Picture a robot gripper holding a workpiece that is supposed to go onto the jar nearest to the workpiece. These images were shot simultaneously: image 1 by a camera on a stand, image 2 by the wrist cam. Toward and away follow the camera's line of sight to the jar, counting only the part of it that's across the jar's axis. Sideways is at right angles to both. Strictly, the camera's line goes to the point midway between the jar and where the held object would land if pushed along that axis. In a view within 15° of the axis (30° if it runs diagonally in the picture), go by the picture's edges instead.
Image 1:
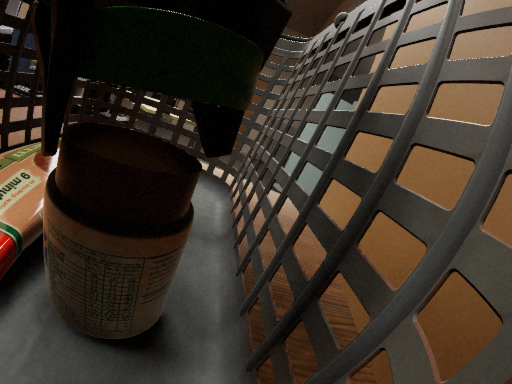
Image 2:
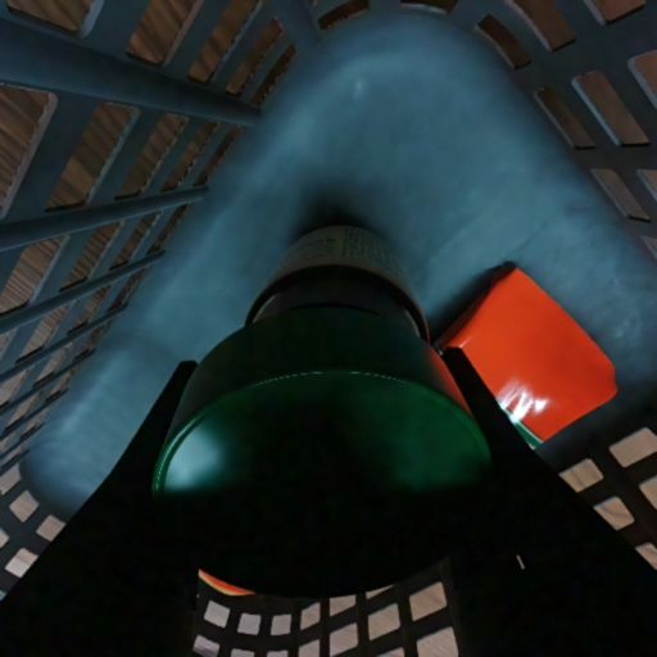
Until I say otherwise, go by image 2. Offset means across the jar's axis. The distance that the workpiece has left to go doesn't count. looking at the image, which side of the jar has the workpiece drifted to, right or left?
left
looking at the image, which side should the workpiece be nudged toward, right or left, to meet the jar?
right
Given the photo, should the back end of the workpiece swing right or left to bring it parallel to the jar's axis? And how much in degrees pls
8 degrees left
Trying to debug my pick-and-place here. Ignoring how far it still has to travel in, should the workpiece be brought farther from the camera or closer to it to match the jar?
Farther
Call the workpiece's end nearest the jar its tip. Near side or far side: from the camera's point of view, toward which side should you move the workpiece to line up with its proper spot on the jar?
Far side
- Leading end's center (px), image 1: (161, 87)
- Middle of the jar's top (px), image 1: (134, 143)
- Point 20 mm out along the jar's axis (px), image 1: (150, 95)
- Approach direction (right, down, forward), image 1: [-0.39, 0.89, 0.25]
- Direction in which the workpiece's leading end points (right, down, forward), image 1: [-0.30, 0.89, 0.35]
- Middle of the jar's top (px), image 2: (329, 391)
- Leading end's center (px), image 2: (321, 431)
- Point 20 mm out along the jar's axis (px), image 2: (324, 439)
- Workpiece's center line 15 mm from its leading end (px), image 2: (325, 483)
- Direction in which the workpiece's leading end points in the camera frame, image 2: [-0.06, -0.47, 0.88]
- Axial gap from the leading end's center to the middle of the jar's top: 24 mm
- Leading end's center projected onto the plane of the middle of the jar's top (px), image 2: (328, 373)
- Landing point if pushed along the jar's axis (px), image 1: (140, 149)
